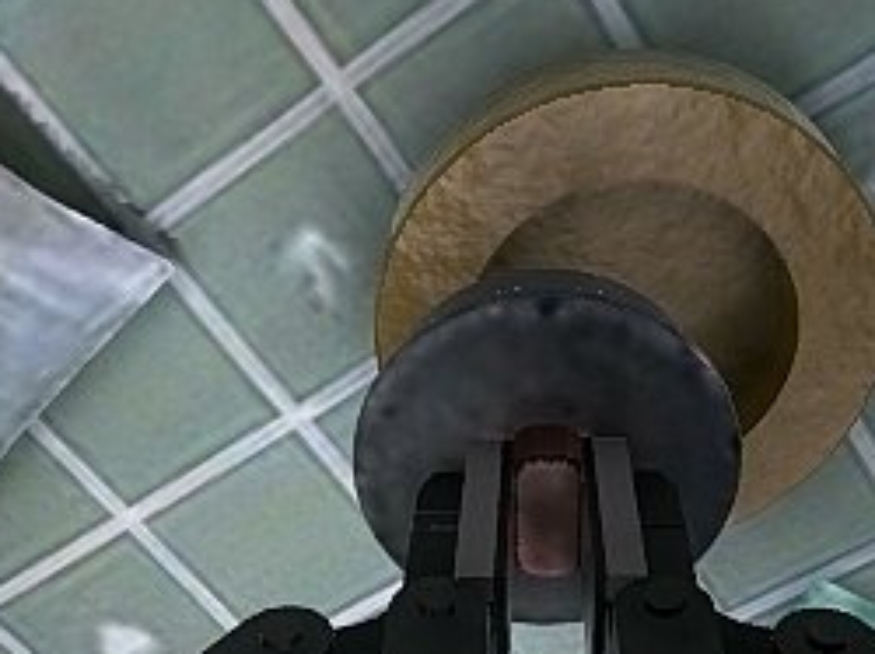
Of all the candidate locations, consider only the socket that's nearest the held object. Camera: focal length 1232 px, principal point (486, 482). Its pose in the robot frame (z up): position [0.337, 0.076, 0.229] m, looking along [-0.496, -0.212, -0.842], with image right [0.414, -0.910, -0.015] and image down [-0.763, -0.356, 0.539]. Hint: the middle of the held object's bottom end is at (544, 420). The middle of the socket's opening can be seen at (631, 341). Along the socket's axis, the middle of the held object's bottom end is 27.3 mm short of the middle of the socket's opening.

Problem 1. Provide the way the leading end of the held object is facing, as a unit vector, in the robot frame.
[0.00, -0.01, -1.00]
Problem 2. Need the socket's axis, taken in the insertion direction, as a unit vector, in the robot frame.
[0.00, 0.00, -1.00]
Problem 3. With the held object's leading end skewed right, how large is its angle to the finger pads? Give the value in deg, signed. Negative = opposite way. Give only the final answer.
0
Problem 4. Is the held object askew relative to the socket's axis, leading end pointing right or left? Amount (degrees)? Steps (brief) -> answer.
Leading end at (544, 420)
20 mm back along its center line: (546, 484)
If it were straight, that would be at (547, 484)
The difference has a component of 0.8 px left
At about 6.49 px/mm, that's 0.8 / 6.49 = 0.1 mm
Its back end leans asin(0.1 / 20) = 0° that way
Answer: 0°
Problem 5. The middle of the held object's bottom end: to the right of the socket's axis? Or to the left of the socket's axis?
left
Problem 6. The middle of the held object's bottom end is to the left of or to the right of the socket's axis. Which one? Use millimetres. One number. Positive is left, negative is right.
16.7
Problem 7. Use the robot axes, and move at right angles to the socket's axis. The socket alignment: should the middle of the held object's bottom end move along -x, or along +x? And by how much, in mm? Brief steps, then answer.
Move right ≈ 16.7 mm, along [0.55, -0.84, 0.00]
Move to the far side ≈ 1.1 mm, along [-0.84, -0.55, 0.00]
x: 16.7 × 0.55 + 1.1 × -0.84 = 8.3 mm
Answer: 8.3 mm +x
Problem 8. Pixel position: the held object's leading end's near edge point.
(522, 268)
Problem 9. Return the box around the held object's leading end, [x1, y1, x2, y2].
[380, 266, 709, 553]
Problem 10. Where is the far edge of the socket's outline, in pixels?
(644, 480)
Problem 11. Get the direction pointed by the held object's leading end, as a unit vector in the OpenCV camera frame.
[0.02, -0.54, 0.84]
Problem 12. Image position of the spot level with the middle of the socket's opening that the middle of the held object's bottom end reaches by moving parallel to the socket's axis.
(540, 347)
